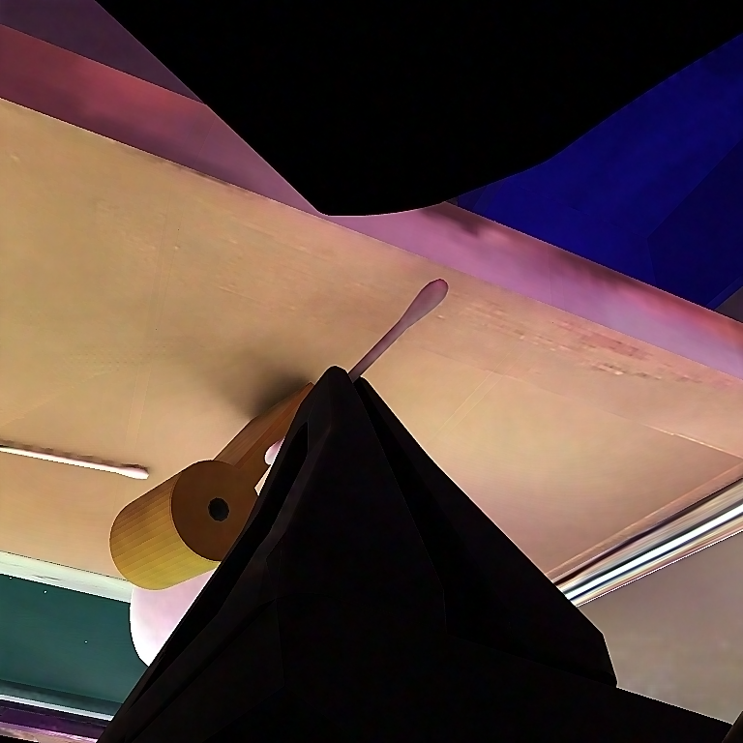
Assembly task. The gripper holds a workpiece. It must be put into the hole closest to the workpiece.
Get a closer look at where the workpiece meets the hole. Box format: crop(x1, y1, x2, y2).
crop(180, 420, 300, 540)
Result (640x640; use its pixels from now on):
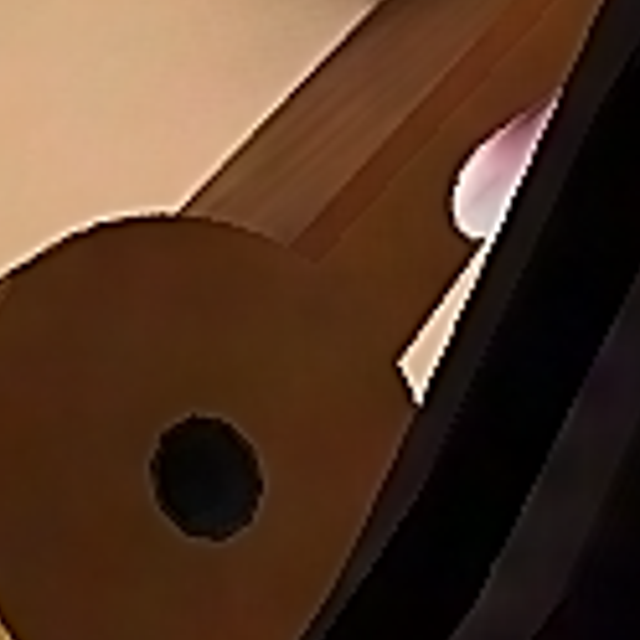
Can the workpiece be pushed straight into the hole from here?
No. Tilt the workpiece's back end 10 degrees down in the image and 3 degrees farther from the camera, pivoting on its leading end. Move the workpiece 4.8 mm down in the image and 7.2 mm closer to the camera. Then slide it straight in.
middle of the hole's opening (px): x=207, y=477
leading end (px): x=472, y=221
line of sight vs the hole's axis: 34 degrees
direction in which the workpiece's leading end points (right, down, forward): [-0.54, 0.53, 0.65]
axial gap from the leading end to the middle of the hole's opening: 17.6 mm
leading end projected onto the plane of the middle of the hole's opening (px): x=271, y=331
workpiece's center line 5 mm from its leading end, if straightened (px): x=533, y=187
